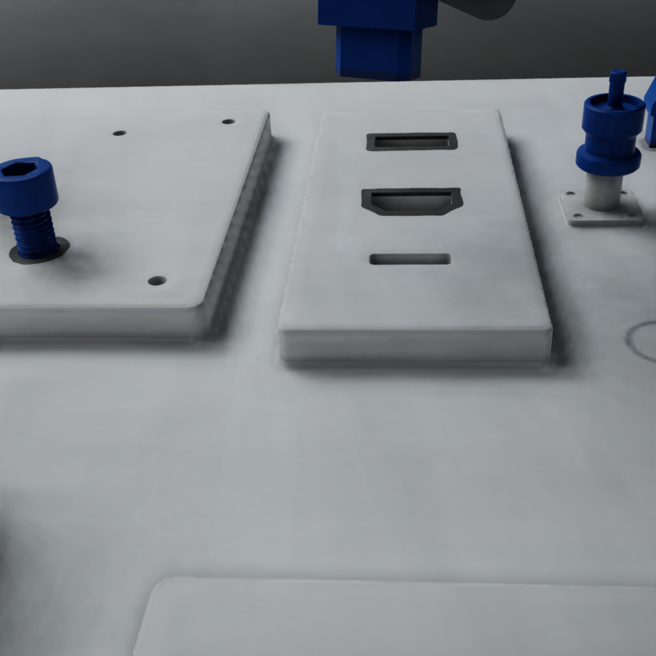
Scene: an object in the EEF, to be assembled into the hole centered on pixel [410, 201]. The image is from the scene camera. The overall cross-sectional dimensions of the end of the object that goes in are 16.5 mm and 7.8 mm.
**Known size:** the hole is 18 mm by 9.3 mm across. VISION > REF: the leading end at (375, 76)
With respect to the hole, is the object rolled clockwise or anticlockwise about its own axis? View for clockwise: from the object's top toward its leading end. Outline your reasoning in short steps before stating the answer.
Across its leading end, its midline runs from (339, 73) to (413, 79)
Matched to the hole, that would run from (335, 75) to (416, 77)
So it's rolled about 22° clockwise
Answer: clockwise
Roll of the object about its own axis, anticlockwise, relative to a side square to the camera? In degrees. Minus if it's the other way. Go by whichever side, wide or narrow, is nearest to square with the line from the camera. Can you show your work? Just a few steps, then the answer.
Across its leading end, its midline runs from (339, 73) to (413, 79)
Square to the camera, that would run from (335, 75) to (416, 77)
So it's rolled about 24° clockwise
Answer: -24
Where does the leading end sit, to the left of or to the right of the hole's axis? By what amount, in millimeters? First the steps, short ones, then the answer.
Leading end at (375, 76), hole at (410, 201)
Gap along the axis ≈ 31.5 mm
Pushed straight in, it lands at (378, 216)
Its miss has a component of 32.8 px to the left
Scale that way ≈ 4.46 px/mm
Offset = 32.8 / 4.46 = 7.4 mm
Answer: left, 7.4 mm
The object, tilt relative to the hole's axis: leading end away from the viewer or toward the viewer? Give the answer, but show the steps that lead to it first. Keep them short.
Leading end at (375, 76)
10 mm back along its center line: (377, 25)
If it were straight, that would be at (375, 26)
The difference has a component of 2.1 px away from the viewer
At about 1.34 px/mm, that's 2.1 / 1.34 = 1.6 mm
Its top leans asin(1.6 / 10) = 9° that way, so its leading end points toward the viewer
Answer: toward
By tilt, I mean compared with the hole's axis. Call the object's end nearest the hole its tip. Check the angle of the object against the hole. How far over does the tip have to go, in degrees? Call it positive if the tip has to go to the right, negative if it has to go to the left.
+3°
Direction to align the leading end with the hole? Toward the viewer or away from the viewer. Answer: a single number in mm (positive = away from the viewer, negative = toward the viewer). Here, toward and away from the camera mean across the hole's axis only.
7.4
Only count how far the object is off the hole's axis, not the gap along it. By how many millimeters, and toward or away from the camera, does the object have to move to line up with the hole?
7.4 mm away from the camera.
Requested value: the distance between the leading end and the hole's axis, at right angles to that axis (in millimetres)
10.4 mm
